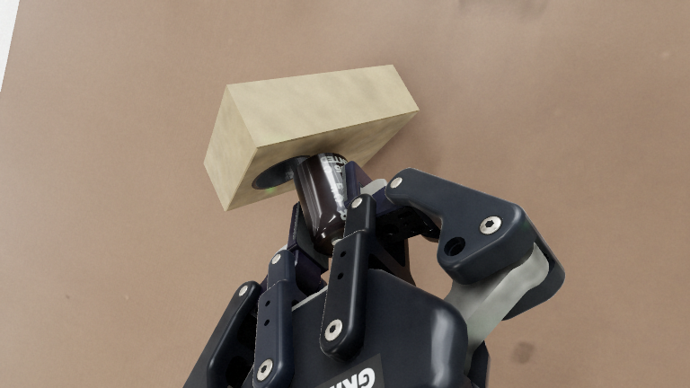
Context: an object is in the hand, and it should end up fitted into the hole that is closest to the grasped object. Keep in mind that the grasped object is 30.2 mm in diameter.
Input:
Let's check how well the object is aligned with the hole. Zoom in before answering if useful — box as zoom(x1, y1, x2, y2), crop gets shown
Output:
zoom(260, 100, 440, 280)
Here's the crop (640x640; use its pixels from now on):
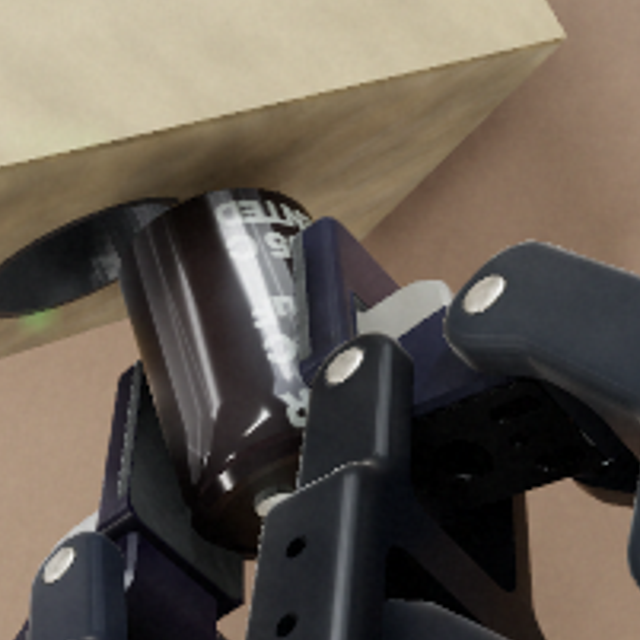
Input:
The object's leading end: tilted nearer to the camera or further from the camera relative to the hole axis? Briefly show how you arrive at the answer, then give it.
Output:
If it were straight, the object would be seen about 74° from end-on
It's seen about 52° from end-on
Its rear end leans 74 - 52 = 22° nearer to the camera, so its leading end points further from the camera
Answer: Further
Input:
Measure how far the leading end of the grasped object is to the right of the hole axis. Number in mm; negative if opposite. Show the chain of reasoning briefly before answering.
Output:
Leading end at (217, 255), hole at (83, 260)
Gap along the axis ≈ 8.5 mm
Pushed straight in, it lands at (192, 206)
Its miss has a component of 121.0 px to the right
Scale that way ≈ 6.72 px/mm
Offset = 121.0 / 6.72 = 18.0 mm
Answer: 18.0
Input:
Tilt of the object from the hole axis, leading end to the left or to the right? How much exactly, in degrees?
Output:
7° right
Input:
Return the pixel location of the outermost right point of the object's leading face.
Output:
(312, 219)
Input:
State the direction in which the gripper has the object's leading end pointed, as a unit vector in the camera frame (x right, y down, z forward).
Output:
[-0.30, -0.77, 0.56]
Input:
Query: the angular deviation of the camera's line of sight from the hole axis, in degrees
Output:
72
